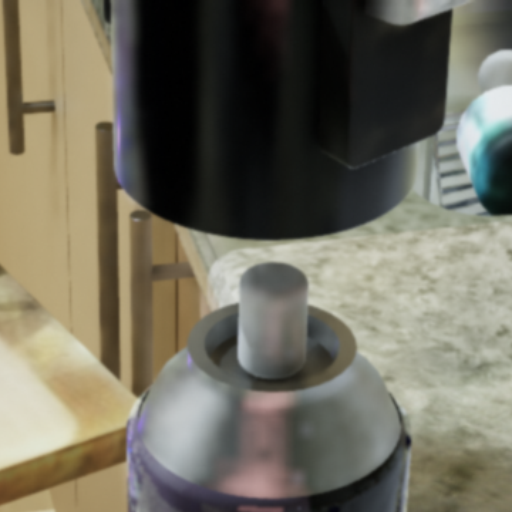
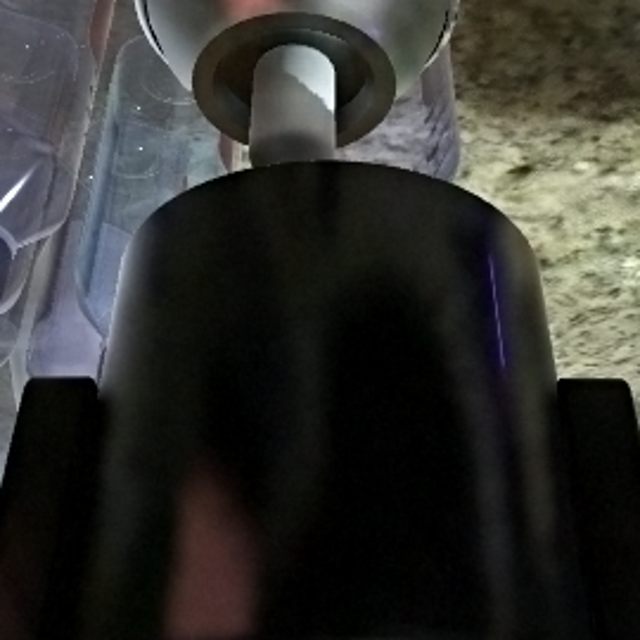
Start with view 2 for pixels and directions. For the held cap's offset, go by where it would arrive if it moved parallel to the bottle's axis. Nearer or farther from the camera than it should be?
farther

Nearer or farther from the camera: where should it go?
nearer

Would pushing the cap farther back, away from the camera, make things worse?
Yes

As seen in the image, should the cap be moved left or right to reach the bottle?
Left
